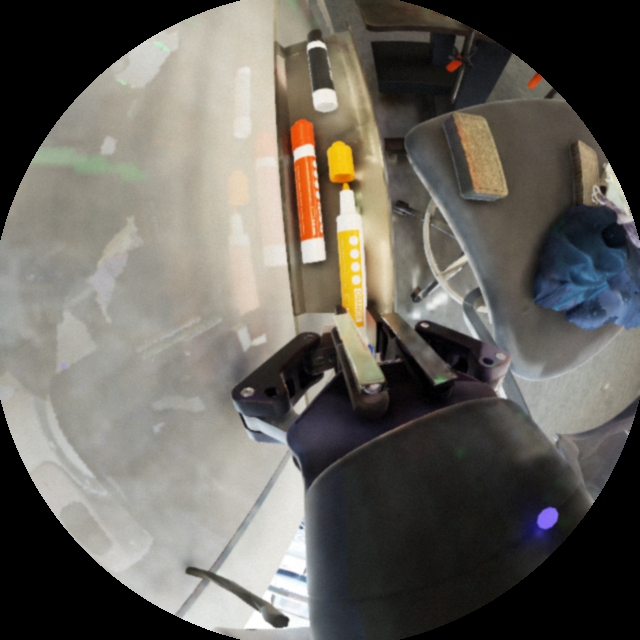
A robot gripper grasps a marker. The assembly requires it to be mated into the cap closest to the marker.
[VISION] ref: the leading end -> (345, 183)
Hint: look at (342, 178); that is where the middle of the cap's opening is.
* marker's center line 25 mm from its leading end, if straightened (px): (349, 216)
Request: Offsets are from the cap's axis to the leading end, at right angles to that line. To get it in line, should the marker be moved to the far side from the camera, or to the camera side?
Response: To the far side from the camera, 3 mm.
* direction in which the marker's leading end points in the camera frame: [-0.09, -0.97, -0.21]
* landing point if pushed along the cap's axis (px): (344, 176)
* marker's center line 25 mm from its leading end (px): (349, 216)
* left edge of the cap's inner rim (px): (332, 179)
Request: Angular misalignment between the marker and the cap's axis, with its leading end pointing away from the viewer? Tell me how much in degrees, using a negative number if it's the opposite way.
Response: -1
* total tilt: 1 deg
